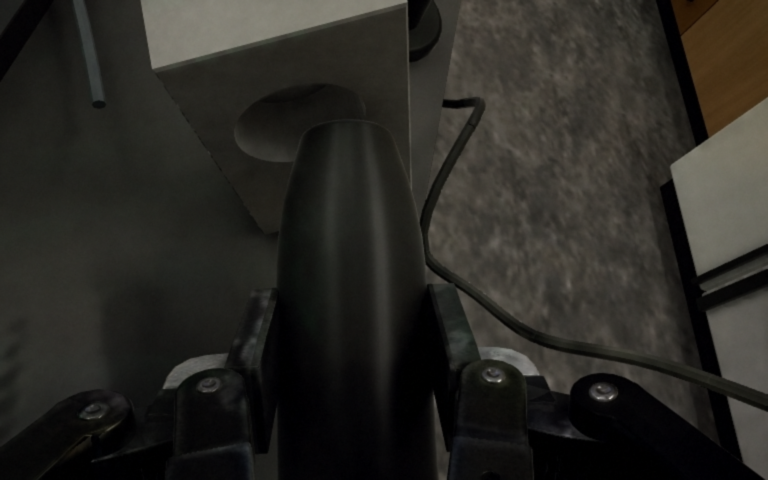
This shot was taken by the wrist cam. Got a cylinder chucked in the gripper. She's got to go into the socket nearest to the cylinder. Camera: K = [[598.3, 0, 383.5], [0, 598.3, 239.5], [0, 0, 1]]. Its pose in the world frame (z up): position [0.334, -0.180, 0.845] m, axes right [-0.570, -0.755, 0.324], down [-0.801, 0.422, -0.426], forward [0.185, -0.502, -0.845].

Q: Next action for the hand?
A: Swing the cylinder's tail end 13 degrees to the right and 10 degrees nearer to the camera, pivoting on its leading end. Shift the cylinder 11.4 mm to the left and 1.7 mm further from the camera. Then slide it straight in.
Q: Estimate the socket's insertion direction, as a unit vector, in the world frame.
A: [0.94, -0.35, 0.00]
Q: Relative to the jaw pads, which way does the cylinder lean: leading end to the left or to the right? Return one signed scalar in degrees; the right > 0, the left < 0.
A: -1
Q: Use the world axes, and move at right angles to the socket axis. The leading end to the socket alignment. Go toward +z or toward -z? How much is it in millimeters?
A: 6.0 mm -z
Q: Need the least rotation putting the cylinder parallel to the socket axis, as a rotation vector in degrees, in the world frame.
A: [5, 13, 9]
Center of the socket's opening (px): (301, 126)
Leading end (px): (346, 134)
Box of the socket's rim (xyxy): [234, 83, 365, 161]
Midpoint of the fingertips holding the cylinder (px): (352, 319)
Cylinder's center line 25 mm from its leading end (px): (350, 223)
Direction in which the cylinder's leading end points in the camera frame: [-0.05, -0.98, 0.19]
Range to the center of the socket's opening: 17.2 cm
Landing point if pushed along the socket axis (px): (340, 112)
